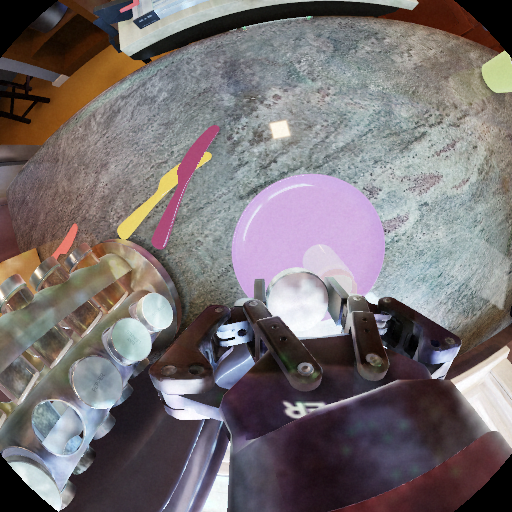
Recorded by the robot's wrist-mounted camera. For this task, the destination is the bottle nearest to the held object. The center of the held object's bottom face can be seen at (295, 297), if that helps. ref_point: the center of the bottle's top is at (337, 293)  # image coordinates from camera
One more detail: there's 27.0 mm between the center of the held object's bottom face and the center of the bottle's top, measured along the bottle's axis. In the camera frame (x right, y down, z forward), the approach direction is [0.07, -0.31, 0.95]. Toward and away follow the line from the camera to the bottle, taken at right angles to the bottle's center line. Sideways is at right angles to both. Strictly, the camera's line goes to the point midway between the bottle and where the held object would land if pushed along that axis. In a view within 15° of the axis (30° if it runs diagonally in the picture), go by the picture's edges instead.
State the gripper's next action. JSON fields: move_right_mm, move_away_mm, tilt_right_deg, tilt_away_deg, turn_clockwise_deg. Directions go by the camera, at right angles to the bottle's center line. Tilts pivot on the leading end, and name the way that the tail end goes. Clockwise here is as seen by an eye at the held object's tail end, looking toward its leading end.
{"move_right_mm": 32.8, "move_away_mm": 26.8, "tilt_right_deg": -8, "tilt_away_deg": 8, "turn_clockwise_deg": 0}
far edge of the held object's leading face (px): (306, 321)
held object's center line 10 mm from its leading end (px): (297, 301)
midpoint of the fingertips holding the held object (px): (293, 288)
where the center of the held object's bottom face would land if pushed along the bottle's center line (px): (292, 281)
